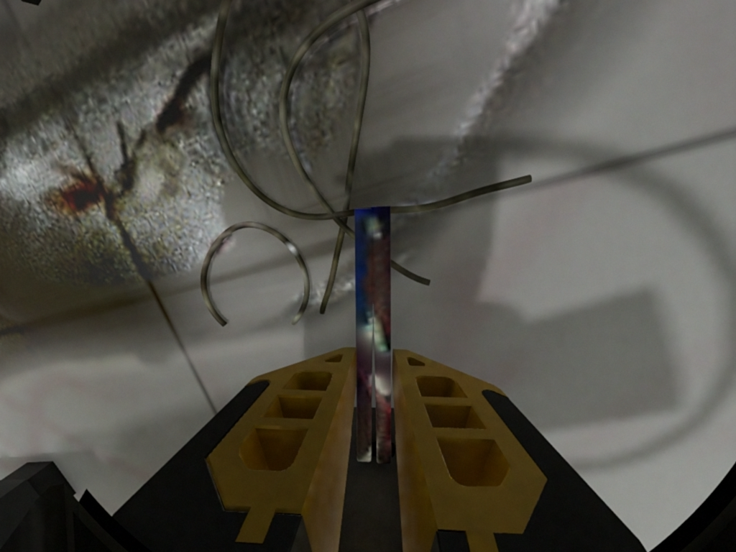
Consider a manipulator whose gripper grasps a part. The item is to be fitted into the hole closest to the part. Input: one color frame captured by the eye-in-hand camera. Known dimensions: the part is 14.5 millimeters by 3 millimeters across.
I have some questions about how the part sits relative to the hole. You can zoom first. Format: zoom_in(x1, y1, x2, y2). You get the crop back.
zoom_in(280, 390, 440, 550)
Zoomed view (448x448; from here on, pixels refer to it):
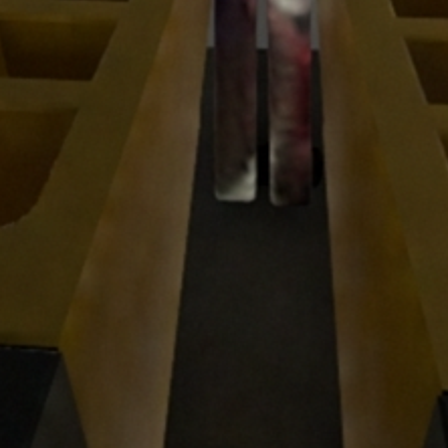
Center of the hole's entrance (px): [266, 164]
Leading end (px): [263, 195]
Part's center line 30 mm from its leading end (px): [262, 37]
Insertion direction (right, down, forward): [0.16, 0.95, 0.26]
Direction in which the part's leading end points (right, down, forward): [0.01, 0.95, 0.30]
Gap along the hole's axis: 3.4 mm
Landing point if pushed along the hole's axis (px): [266, 212]

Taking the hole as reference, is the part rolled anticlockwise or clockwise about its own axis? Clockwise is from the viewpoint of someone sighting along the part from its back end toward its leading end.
Anticlockwise

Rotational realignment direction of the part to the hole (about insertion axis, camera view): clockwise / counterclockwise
clockwise

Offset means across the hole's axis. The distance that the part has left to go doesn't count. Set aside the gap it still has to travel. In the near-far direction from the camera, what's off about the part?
It's too near the camera.

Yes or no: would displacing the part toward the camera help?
No

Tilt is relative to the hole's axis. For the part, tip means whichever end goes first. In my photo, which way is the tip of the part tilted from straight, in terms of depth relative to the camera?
Away from the camera

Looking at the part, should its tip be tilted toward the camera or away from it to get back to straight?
toward
